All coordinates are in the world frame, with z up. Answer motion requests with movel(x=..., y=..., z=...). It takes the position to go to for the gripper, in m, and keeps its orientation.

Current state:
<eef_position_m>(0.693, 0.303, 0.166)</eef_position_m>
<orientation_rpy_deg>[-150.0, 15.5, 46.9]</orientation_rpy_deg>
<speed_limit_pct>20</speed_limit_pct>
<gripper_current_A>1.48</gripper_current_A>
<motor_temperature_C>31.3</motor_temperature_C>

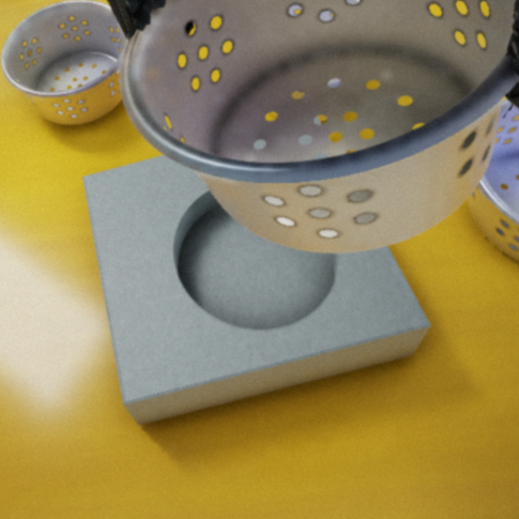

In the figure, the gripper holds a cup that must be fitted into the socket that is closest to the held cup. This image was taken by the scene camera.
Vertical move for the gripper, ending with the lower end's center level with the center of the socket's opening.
movel(x=0.693, y=0.303, z=0.057)

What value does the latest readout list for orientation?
[-150.0, 15.5, 46.9]
